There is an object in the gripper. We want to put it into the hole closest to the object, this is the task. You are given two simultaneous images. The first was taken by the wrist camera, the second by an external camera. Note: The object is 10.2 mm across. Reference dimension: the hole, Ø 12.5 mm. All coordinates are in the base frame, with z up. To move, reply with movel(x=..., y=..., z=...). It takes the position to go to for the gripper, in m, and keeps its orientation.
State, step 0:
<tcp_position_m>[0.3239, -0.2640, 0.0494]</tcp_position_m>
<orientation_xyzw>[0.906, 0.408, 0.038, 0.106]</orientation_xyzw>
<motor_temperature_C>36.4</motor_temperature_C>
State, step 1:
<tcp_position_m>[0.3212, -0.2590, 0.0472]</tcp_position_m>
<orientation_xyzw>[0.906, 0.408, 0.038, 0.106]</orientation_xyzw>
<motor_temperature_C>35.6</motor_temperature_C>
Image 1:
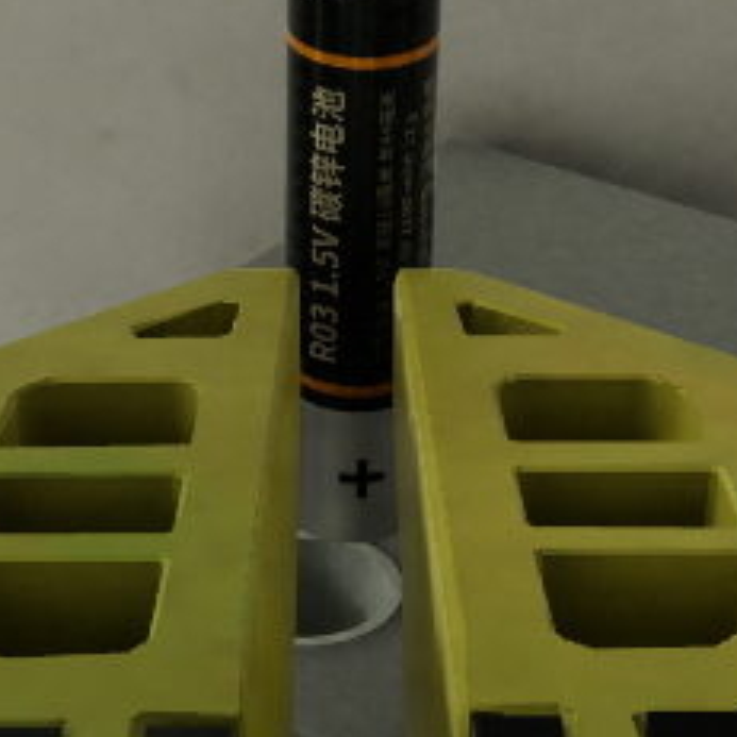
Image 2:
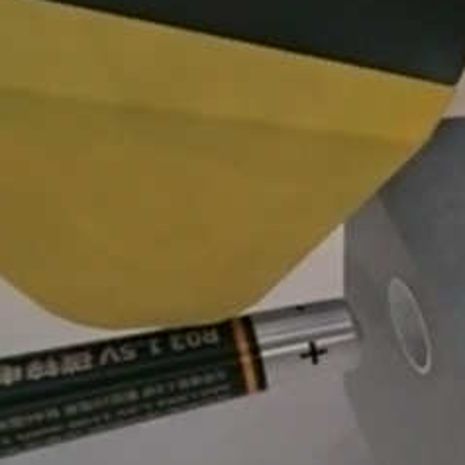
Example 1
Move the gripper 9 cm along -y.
movel(x=0.3212, y=-0.3490, z=0.0472)
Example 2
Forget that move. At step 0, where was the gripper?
[0.3239, -0.2640, 0.0494]
